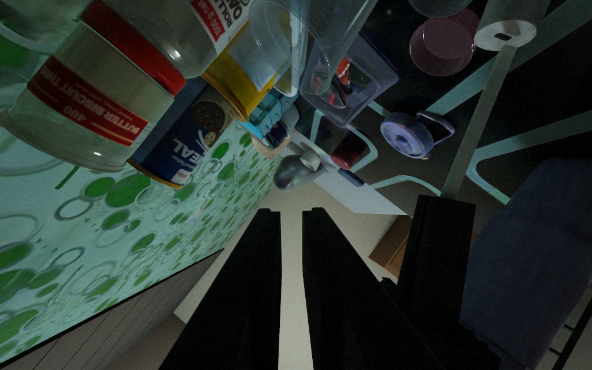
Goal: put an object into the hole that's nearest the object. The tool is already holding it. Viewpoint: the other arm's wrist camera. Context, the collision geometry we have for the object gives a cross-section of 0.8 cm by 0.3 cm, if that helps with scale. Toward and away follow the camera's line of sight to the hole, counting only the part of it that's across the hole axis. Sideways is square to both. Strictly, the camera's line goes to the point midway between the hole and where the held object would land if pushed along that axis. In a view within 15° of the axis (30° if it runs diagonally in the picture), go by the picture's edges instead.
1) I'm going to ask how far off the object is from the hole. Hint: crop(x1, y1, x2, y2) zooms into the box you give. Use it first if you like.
crop(480, 0, 580, 100)
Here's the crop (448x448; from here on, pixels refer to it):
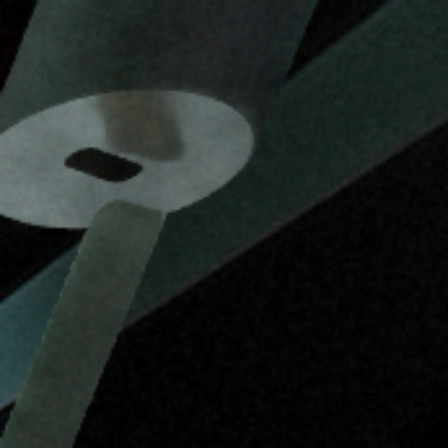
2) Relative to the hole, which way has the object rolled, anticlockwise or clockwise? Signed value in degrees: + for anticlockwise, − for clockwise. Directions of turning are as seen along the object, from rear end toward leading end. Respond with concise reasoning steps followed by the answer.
Across its leading end, its midline runs from [99, 204] to [161, 222]
Matched to the hole, that would run from [104, 200] to [156, 225]
So it's rolled about 10° anticlockwise
=> +10
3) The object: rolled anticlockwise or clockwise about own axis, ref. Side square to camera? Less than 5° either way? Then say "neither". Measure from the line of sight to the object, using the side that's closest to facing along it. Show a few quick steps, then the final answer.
Across its leading end, its midline runs from [99, 204] to [161, 222]
Square to the camera, that would run from [92, 214] to [169, 212]
So it's rolled about 26° clockwise
=> clockwise
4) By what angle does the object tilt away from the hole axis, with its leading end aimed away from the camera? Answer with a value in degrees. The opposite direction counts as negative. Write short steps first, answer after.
Leading end at [130, 213]
30 mm back along its center line: [47, 415]
If it were straight, that would be at [40, 432]
The difference has a component of 15.5 px nearer to the camera
At about 3.45 px/mm, that's 15.5 / 3.45 = 4.5 mm
Its rear end leans asin(4.5 / 30) = 9° that way, so its leading end points further from the camera
=> +9
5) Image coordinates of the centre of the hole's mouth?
[103, 165]
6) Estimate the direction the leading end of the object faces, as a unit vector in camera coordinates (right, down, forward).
[0.39, -0.92, 0.02]
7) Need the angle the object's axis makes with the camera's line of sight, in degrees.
50°
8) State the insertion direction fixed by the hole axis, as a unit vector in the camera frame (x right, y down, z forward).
[0.31, -0.95, -0.11]
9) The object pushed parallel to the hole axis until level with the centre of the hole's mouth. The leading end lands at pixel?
[153, 157]
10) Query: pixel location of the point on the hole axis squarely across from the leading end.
[81, 219]
